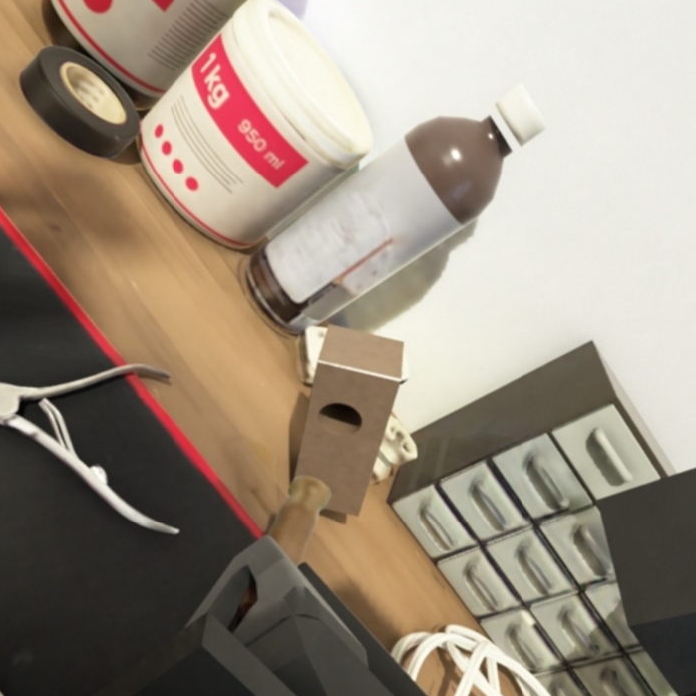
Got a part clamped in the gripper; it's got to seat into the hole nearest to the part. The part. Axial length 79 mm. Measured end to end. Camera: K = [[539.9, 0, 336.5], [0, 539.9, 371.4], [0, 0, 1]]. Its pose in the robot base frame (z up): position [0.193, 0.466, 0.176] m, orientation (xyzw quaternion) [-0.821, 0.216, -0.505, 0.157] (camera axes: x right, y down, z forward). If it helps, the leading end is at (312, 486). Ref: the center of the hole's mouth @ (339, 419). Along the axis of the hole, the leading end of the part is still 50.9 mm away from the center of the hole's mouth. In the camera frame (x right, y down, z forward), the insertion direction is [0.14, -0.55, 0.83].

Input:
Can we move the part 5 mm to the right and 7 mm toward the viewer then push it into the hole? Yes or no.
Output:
No. That move goes the wrong way. Tilt the part's back end 7.6° to the right and 4.3° toward the viewer, pivoting on its leading end. Shift the part 5 mm to the right and 7 mm away from the viewer. Then push it straight in.
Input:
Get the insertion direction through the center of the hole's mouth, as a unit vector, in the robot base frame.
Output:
[0.90, 0.43, 0.00]
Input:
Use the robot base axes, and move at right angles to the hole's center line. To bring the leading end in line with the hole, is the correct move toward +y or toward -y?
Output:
-y
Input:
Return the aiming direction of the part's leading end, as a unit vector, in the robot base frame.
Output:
[0.91, 0.38, 0.14]
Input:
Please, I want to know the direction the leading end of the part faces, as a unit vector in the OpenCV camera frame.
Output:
[0.28, -0.57, 0.77]
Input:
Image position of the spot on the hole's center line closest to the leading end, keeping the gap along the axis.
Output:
(322, 502)
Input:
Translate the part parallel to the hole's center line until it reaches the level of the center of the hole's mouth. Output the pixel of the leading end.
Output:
(331, 405)
